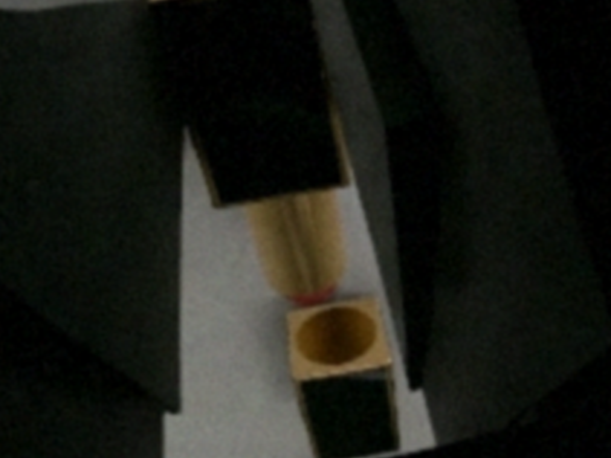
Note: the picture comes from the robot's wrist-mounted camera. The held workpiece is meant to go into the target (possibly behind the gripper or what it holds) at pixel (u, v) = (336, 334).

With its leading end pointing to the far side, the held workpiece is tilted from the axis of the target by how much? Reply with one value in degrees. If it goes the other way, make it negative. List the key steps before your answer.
Leading end at [309, 282]
50 mm back along its center line: [257, 64]
If it were straight, that would be at [261, 51]
The difference has a component of 10.6 px to the near side
At about 2.03 px/mm, that's 10.6 / 2.03 = 5.2 mm
Its back end leans asin(5.2 / 50) = 6° that way, so its leading end points to the far side
=> 6
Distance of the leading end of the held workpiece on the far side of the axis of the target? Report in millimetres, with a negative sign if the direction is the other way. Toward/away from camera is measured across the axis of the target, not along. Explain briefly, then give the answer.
Leading end at [309, 282], target at [336, 334]
Gap along the axis ≈ 22.8 mm
Pushed straight in, it lands at [325, 356]
Its miss has a component of 19.6 px to the near side
Scale that way ≈ 3.07 px/mm
Offset = 19.6 / 3.07 = 6.4 mm
=> -6.4
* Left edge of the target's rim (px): [295, 342]
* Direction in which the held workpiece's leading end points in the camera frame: [0.16, 0.77, 0.61]
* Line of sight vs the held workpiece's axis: 44°
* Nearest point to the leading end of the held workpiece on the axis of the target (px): [321, 260]
